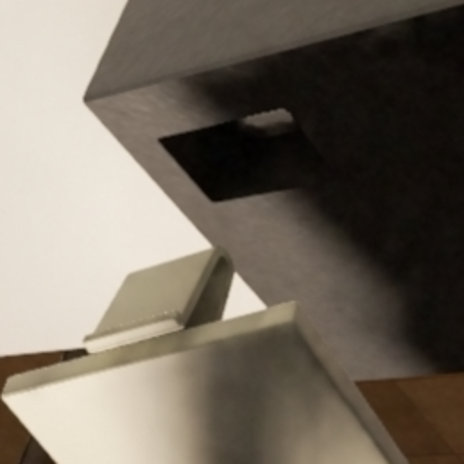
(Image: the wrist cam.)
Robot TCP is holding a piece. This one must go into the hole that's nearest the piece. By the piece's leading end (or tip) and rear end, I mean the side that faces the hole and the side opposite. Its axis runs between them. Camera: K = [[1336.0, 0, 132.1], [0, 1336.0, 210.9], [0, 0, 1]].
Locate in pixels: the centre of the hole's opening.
x=246, y=159
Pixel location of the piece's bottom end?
x=183, y=265
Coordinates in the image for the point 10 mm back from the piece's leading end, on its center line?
x=153, y=346
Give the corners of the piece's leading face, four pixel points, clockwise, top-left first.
x=129, y=264, x=218, y=236, x=239, y=266, x=150, y=292
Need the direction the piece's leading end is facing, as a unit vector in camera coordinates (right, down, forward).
[0.27, -0.63, 0.73]
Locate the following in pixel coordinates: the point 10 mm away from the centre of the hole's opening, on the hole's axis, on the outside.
x=215, y=244
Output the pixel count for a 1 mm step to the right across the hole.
10.8
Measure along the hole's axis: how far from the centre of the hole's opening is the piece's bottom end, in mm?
13.5 mm
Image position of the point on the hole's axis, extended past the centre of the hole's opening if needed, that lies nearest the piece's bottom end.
x=204, y=275
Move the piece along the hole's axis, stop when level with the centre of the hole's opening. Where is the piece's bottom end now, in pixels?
x=226, y=148
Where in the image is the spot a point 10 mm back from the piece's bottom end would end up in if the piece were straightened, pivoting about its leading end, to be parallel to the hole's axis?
x=147, y=361
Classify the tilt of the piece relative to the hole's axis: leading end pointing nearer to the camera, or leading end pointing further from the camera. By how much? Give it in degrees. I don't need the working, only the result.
14° further
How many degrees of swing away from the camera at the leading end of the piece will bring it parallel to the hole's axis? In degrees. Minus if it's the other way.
-14
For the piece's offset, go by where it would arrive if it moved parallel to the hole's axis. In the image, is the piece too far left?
Yes
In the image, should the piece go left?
No
